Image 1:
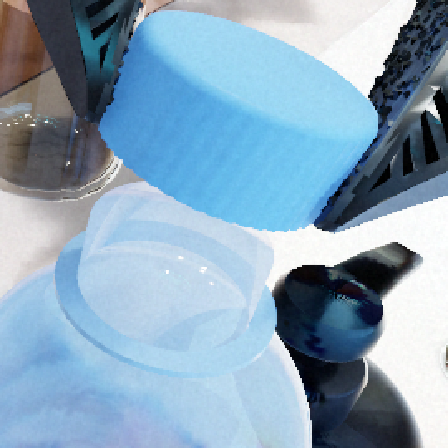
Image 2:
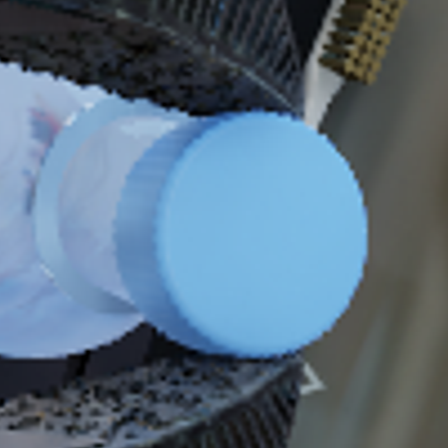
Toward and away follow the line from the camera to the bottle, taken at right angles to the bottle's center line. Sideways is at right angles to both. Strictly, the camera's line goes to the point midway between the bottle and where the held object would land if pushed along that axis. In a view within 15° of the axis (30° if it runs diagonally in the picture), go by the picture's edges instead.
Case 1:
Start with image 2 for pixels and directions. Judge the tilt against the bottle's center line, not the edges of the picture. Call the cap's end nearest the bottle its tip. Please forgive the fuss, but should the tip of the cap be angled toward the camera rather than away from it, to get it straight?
Yes
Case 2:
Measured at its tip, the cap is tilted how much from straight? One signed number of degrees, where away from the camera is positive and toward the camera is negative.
+11°
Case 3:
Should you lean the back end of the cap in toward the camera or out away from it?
away
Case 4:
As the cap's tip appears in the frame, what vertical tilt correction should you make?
Tip tilted up
